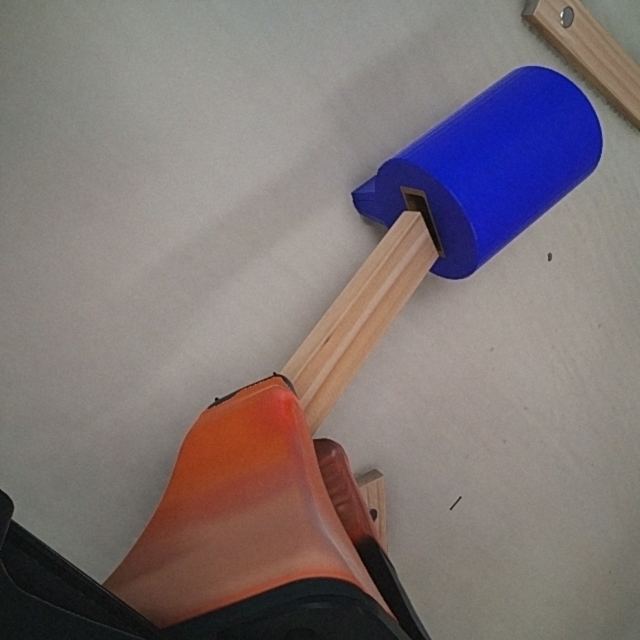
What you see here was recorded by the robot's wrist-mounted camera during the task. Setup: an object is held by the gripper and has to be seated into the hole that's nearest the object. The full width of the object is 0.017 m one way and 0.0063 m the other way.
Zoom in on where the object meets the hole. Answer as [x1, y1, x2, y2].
[250, 150, 500, 400]
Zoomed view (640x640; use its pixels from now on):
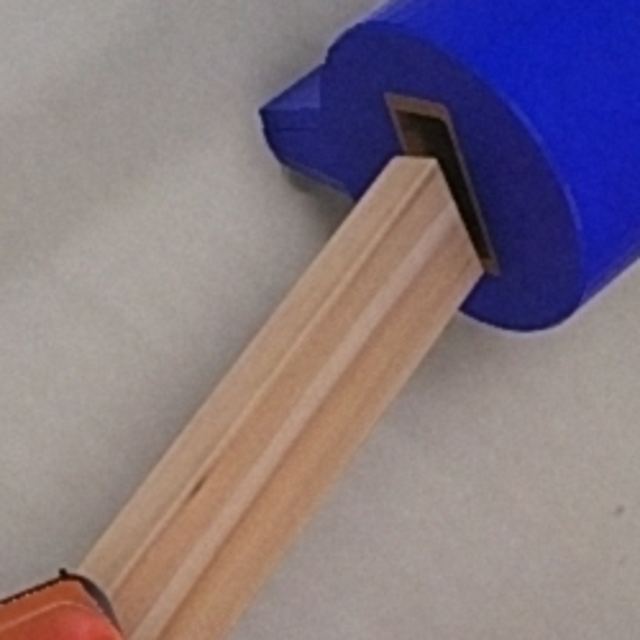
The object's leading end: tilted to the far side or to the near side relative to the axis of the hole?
far side
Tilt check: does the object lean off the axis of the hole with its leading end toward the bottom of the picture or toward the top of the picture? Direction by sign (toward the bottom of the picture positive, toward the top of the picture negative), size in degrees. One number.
-13
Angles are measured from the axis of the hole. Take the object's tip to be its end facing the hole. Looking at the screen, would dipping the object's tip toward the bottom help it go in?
Yes
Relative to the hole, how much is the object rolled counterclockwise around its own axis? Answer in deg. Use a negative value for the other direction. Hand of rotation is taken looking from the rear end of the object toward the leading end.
-1
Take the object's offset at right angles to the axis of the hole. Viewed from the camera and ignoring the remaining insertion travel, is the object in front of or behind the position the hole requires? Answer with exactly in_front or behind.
in_front
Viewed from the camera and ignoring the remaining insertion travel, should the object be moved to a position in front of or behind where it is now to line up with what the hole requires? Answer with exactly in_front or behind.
behind
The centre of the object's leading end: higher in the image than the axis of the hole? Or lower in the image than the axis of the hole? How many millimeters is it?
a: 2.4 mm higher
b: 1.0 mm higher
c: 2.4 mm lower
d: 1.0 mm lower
c
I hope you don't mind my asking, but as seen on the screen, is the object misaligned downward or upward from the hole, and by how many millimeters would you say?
Downward, 2.4 mm
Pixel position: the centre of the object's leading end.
(440, 213)
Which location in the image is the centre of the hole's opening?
(443, 185)
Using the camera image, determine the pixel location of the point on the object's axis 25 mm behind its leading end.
(329, 365)
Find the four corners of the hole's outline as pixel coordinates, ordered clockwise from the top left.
(393, 108), (445, 119), (491, 261), (441, 245)
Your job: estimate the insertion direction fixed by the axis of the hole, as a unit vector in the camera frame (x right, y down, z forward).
[0.75, -0.59, 0.31]
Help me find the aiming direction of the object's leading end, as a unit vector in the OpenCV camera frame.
[0.55, -0.72, 0.43]
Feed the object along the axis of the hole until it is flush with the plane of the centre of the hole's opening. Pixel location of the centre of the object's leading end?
(463, 195)
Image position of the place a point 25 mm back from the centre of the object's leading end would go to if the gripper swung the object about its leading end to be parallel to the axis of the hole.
(282, 337)
